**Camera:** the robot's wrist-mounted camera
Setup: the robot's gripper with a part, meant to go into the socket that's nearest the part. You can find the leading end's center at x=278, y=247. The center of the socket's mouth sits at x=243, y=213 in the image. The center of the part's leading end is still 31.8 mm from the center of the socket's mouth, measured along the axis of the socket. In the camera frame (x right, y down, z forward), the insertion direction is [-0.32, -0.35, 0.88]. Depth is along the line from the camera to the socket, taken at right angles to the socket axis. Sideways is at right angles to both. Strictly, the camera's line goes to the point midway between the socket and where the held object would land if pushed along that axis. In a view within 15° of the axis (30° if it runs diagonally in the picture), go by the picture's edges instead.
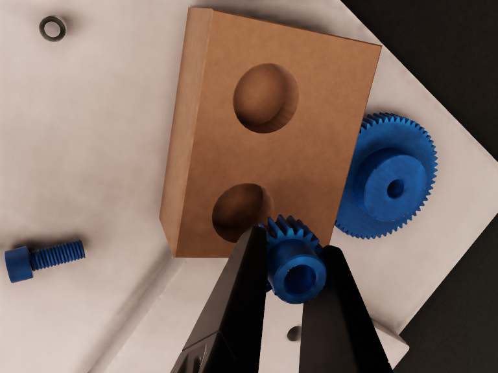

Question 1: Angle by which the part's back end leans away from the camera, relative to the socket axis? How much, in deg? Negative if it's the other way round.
-5.1
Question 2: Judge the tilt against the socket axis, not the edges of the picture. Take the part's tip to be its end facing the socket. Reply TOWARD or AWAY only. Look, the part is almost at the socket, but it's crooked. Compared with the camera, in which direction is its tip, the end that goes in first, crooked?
AWAY
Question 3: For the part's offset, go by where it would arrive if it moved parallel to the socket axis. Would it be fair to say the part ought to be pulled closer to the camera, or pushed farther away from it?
pushed
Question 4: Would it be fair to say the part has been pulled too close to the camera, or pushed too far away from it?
pulled
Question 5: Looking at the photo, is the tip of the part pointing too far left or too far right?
It's pointing too far right.
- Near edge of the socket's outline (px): x=225, y=190
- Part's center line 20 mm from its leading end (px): x=300, y=279
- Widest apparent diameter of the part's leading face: 71 px
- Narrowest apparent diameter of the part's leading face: 61 px
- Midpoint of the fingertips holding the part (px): x=284, y=240
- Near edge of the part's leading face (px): x=258, y=222
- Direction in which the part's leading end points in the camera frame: [-0.24, -0.31, 0.92]
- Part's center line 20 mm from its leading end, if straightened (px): x=306, y=281
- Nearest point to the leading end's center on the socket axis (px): x=275, y=254
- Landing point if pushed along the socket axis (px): x=245, y=207
